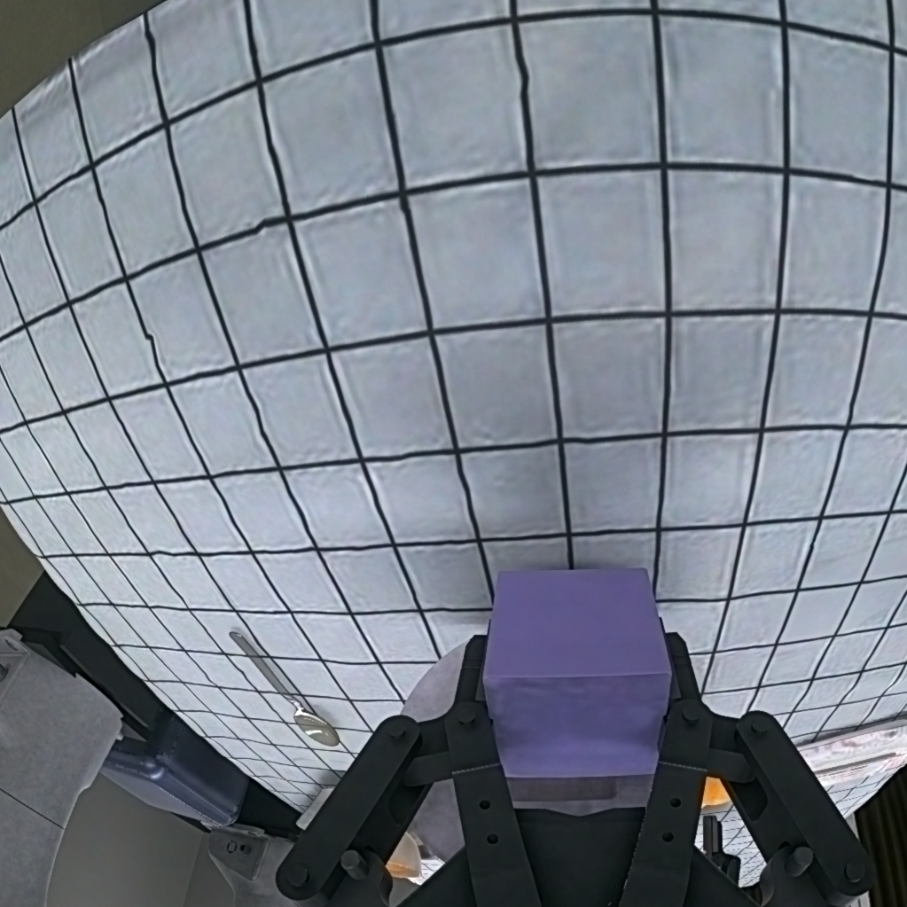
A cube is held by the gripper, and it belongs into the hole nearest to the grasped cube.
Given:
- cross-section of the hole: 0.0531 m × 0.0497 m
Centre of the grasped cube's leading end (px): (576, 723)
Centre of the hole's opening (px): (541, 739)
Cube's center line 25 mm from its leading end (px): (577, 674)
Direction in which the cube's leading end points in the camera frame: [0.06, 0.88, 0.47]
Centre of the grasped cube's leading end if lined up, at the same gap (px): (537, 724)
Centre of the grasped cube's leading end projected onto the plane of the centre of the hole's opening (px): (578, 737)
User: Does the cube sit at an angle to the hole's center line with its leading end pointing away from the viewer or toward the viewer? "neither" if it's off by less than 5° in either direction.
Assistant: Toward
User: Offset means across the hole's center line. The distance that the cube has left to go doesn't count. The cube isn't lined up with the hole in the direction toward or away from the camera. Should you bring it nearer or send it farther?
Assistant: Farther
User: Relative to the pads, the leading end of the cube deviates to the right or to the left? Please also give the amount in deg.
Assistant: 0°
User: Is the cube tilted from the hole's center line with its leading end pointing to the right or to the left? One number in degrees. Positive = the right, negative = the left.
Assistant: -5
